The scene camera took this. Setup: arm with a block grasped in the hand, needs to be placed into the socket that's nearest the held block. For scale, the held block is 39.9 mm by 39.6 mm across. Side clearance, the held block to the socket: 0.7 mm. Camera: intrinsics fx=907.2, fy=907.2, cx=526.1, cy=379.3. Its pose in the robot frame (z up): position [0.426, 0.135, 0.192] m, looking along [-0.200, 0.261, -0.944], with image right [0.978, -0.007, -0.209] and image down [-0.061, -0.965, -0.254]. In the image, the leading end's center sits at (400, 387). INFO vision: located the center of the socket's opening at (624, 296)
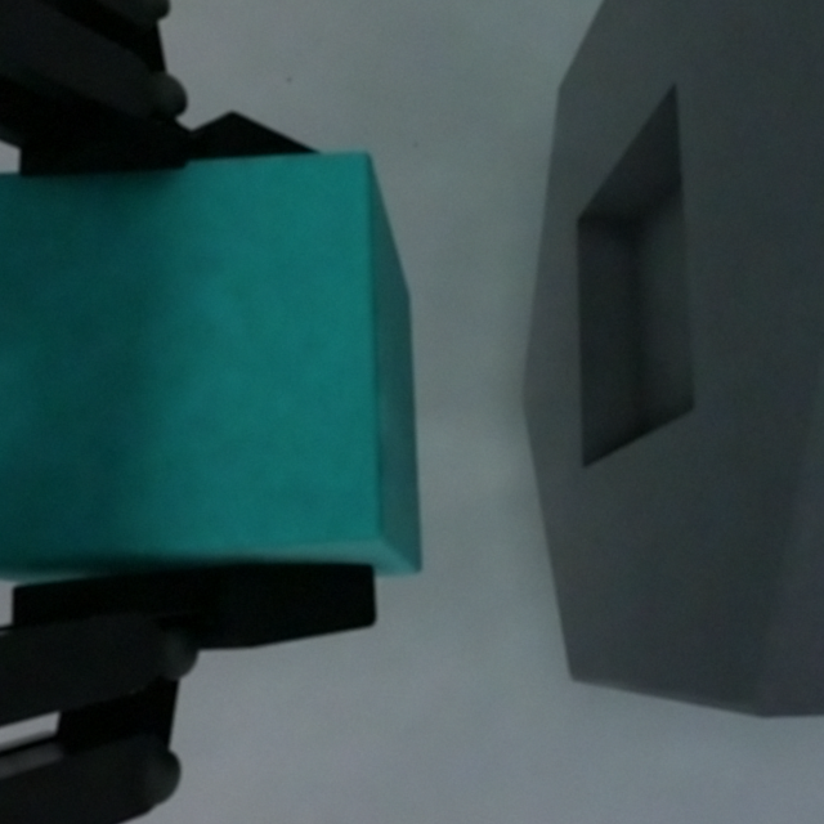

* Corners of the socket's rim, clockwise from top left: (676, 79), (695, 409), (582, 469), (576, 220)
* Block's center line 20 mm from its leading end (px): (227, 399)
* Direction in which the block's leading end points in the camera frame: [1.00, -0.07, 0.04]
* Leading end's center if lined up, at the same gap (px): (397, 277)
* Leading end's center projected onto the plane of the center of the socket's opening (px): (647, 400)
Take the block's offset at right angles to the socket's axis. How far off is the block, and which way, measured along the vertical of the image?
13.5 mm toward the bottom
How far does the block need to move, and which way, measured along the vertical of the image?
13.5 mm toward the top
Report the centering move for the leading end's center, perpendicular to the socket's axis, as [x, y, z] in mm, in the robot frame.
[-3.0, 16.4, -6.1]
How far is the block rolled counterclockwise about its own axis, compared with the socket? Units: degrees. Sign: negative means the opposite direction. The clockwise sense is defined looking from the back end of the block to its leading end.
2
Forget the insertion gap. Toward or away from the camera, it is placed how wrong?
Too much toward the camera
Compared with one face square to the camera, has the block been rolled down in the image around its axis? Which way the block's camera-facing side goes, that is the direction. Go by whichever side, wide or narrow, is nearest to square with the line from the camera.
No
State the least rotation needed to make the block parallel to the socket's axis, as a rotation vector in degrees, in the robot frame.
[-2, 13, -4]
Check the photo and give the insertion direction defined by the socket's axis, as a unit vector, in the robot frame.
[0.90, 0.00, -0.44]
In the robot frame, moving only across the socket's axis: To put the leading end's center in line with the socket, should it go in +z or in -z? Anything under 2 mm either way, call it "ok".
-z
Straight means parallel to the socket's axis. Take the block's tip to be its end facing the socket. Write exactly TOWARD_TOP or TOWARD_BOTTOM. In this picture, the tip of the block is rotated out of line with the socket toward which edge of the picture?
TOWARD_TOP
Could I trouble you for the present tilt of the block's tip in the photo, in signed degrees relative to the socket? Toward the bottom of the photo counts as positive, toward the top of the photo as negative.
-8°
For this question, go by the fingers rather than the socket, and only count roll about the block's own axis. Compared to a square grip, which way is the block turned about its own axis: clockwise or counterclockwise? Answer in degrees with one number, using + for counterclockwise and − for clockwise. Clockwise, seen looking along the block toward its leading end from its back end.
5
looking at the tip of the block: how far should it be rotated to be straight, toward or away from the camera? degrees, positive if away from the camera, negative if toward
+11°
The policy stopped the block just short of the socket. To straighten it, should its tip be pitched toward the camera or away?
Its tip should be pitched away from the camera.
